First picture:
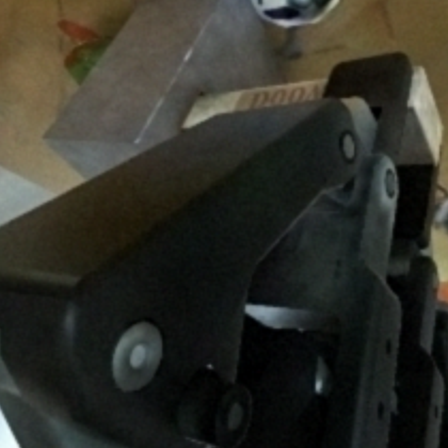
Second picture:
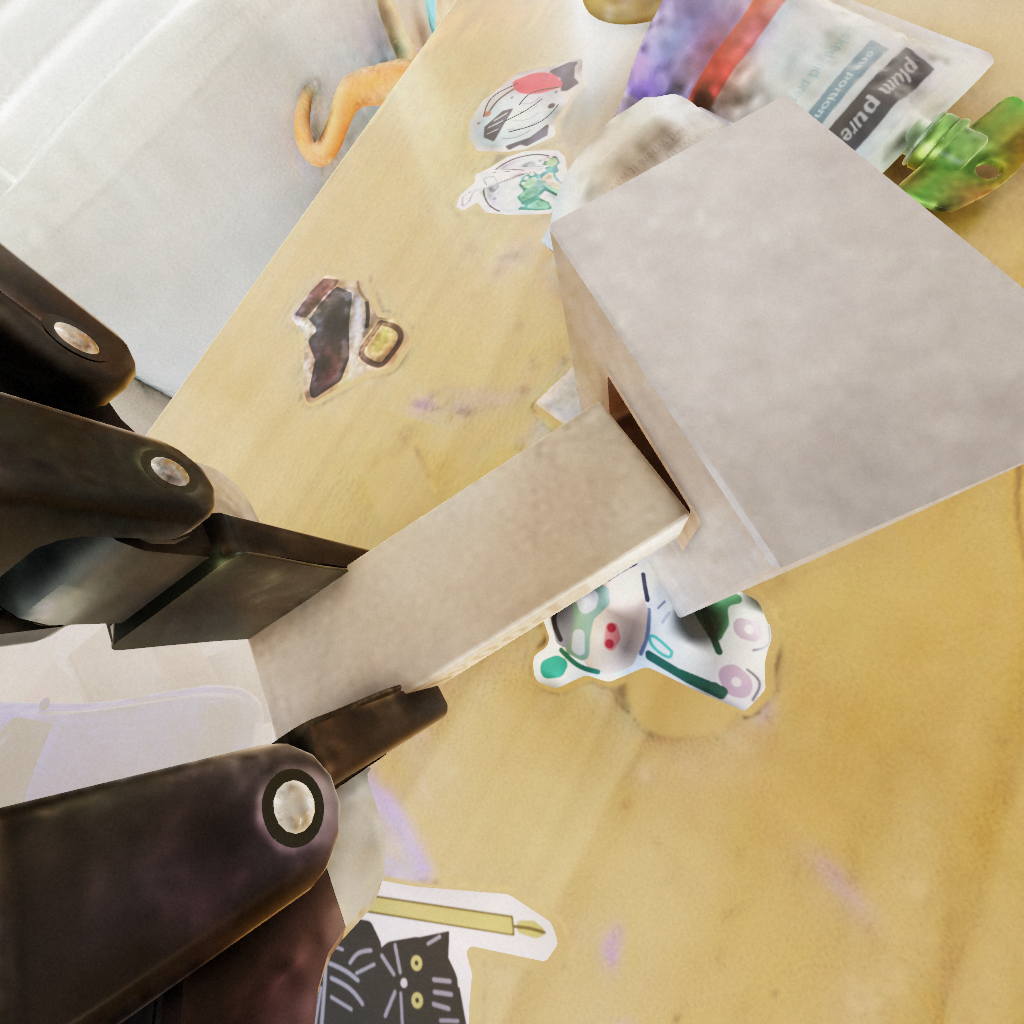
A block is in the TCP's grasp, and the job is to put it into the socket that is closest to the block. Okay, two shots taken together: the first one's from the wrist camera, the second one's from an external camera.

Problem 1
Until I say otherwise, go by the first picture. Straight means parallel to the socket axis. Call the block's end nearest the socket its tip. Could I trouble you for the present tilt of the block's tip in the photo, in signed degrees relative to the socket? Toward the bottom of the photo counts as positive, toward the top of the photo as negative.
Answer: +5°
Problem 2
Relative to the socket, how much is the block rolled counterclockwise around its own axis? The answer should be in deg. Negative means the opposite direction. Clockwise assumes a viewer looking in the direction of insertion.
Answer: -1
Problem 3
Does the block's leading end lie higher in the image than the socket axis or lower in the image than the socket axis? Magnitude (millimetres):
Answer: higher, 0.1 mm
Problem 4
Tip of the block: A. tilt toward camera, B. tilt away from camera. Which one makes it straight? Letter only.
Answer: A
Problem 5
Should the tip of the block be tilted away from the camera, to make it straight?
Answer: No
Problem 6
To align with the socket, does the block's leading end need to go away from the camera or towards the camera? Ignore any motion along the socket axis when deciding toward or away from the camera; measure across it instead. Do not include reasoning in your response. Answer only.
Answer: away
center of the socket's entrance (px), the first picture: (209, 136)
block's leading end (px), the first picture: (209, 136)
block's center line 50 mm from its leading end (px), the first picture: (342, 125)
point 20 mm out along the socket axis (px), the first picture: (260, 138)
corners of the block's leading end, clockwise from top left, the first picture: (197, 95), (235, 142), (220, 174), (179, 128)
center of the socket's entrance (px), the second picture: (643, 459)
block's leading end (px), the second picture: (640, 469)
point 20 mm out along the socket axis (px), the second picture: (543, 507)
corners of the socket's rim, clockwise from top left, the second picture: (607, 374), (691, 510), (677, 537), (610, 423)
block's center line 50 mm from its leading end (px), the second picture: (406, 619)
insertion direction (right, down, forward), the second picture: [0.90, -0.43, -0.09]
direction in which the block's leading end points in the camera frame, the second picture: [0.84, -0.54, -0.06]
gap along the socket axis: 1.6 mm
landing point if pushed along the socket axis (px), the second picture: (649, 465)
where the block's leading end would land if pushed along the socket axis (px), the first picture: (205, 135)
